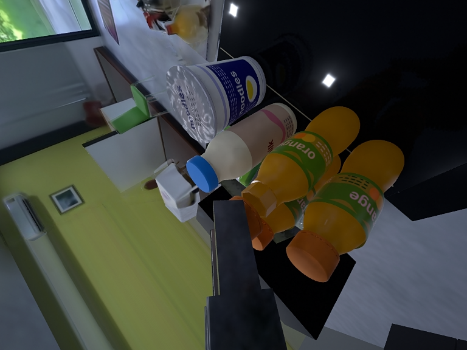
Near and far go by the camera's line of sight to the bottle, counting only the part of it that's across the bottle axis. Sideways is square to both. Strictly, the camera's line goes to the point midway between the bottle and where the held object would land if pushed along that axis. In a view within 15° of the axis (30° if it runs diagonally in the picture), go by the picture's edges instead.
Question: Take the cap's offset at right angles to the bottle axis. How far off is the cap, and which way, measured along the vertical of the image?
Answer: 2.0 mm toward the bottom

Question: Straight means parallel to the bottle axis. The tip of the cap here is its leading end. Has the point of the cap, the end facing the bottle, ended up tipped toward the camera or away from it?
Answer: Away from it

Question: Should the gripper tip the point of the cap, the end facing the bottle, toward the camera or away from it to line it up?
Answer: Toward the camera

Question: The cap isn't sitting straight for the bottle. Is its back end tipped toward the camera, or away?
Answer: Toward

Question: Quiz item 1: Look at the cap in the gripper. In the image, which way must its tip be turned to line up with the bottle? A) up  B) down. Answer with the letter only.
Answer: A
